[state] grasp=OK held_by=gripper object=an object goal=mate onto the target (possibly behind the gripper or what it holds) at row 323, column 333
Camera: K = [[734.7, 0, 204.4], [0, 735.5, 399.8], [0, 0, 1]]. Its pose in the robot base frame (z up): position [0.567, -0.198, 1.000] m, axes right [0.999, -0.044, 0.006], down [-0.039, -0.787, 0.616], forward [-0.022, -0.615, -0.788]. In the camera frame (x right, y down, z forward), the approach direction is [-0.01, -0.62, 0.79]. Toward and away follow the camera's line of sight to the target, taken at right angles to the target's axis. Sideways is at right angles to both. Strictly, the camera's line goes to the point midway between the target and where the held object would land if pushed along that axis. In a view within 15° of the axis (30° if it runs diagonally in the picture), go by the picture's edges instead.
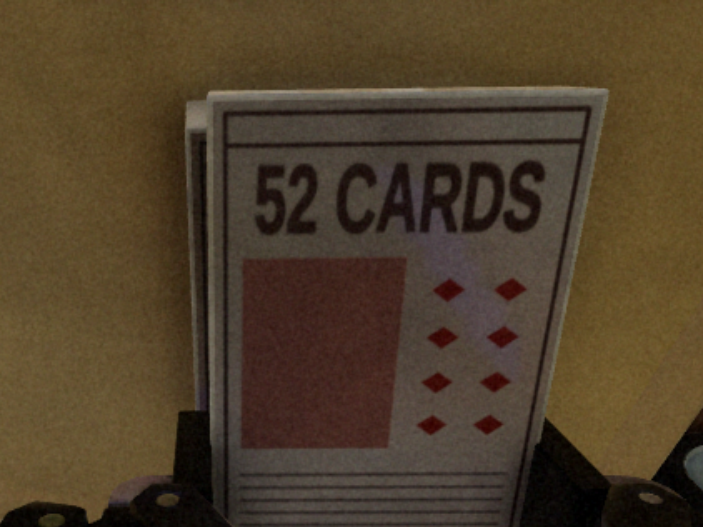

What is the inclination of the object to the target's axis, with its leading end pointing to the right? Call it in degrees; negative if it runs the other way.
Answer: -4

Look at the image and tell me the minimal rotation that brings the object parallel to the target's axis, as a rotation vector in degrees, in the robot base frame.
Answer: [14, 1, 0]

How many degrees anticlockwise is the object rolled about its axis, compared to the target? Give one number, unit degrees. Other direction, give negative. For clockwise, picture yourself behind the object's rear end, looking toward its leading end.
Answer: -1

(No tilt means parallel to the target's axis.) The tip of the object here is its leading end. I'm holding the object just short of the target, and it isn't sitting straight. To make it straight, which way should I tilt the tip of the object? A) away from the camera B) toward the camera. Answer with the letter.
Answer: B

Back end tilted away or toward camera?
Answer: toward

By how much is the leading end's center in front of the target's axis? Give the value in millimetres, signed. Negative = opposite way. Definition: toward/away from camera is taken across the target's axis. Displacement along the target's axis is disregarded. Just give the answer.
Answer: +6.3

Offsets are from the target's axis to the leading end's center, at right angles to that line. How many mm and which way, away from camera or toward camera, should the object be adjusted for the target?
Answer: 6.3 mm away from the camera.

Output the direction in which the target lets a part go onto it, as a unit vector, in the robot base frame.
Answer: [0.00, 0.00, -1.00]

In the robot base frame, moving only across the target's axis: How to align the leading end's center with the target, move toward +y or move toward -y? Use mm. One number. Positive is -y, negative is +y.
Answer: +8.1

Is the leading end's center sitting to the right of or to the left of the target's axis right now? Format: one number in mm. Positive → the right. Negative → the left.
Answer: +6.6

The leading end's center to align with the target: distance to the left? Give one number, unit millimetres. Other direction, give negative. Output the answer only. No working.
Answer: +6.6

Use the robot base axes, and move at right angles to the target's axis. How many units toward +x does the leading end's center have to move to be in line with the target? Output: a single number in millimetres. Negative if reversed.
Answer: -4.3
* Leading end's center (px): (365, 322)
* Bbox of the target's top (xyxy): [182, 117, 525, 470]
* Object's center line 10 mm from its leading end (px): (375, 338)
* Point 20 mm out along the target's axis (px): (347, 374)
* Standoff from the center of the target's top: 12.8 mm
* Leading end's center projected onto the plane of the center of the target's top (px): (355, 291)
